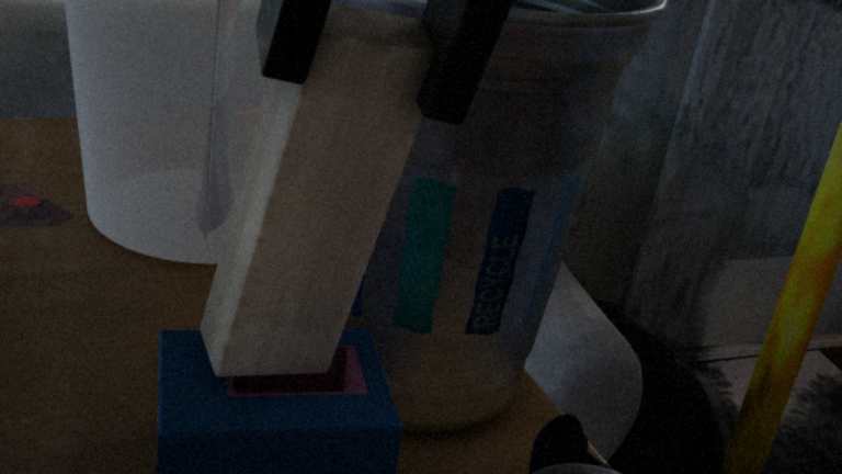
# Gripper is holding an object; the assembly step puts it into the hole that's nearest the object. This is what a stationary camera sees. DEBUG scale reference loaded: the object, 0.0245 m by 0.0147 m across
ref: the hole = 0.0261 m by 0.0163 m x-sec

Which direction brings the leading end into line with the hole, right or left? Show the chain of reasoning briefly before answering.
Leading end at [263, 351], hole at [294, 369]
Gap along the axis ≈ 4.0 mm
Pushed straight in, it lands at [262, 367]
Its miss has a component of 32.2 px left
Scale that way ≈ 4.76 px/mm
Offset = 32.2 / 4.76 = 6.8 mm
=> Right
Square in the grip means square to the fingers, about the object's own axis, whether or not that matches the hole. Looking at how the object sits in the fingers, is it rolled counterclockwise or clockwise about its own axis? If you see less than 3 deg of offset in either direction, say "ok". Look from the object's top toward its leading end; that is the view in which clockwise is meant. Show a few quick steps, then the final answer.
Across its leading end, its midline runs from [206, 353] to [317, 350]
Square in the fingers, that would run from [204, 343] to [319, 359]
So it's rolled about 13° counterclockwise
=> Counterclockwise
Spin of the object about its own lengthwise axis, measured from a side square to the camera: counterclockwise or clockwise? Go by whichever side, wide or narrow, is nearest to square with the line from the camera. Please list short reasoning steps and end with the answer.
Across its leading end, its midline runs from [206, 353] to [317, 350]
Square to the camera, that would run from [206, 334] to [319, 368]
So it's rolled about 27° counterclockwise
=> Counterclockwise
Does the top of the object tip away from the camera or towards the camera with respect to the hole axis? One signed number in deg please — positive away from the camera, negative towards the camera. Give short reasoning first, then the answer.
If it were straight, the object would be seen about 56° from end-on
It's seen about 51° from end-on
Its top leans 56 - 51 = 5° towards the camera, so its leading end points away from the camera
=> -5
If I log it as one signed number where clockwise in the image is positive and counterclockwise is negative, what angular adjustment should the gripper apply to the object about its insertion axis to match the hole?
12°
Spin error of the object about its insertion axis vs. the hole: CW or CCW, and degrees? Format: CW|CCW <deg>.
CCW 12
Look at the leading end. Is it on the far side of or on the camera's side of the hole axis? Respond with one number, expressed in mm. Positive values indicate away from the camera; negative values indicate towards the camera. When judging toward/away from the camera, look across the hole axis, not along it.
-0.2
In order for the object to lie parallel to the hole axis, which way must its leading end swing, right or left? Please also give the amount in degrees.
10 deg right
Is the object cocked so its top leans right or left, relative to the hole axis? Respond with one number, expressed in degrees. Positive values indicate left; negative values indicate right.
-10
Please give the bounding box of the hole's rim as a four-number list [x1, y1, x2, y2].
[230, 347, 361, 393]
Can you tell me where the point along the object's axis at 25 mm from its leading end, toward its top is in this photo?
[294, 256]
